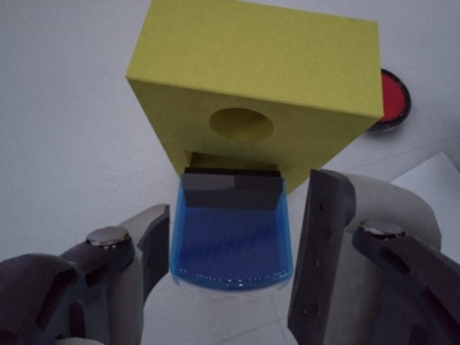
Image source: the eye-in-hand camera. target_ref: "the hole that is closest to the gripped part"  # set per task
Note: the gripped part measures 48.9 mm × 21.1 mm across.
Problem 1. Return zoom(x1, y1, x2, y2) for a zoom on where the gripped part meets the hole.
zoom(120, 110, 330, 320)
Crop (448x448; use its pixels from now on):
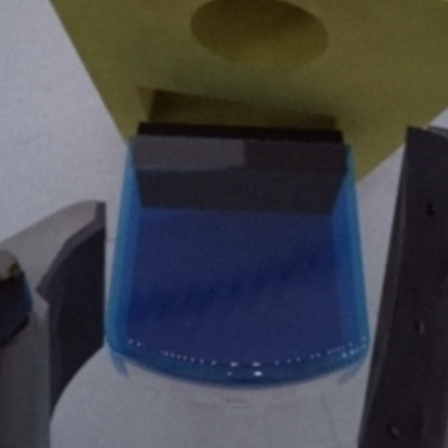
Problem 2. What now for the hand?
Swing the gripped part's rear end 5.9 deg left and 23.7 deg to the far side, pivoting on its leading end. Roll it 2.1 deg clockwise, as seen from its rear end. Shift the gripped part 3 mm to the far side. Then guide it straight in.
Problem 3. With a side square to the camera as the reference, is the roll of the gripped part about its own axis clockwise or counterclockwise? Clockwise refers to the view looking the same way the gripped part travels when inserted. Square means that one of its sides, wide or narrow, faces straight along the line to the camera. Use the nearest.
Clockwise
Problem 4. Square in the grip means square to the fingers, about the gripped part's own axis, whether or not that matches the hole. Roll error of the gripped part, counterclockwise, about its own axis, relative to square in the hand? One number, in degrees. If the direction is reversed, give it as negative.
+0.3
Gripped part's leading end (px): (238, 148)
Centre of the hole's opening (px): (243, 120)
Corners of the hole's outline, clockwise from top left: (135, 85), (358, 120), (334, 150), (147, 121)
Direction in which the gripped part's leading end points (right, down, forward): [0.02, -0.74, 0.67]
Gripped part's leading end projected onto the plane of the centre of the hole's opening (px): (243, 116)
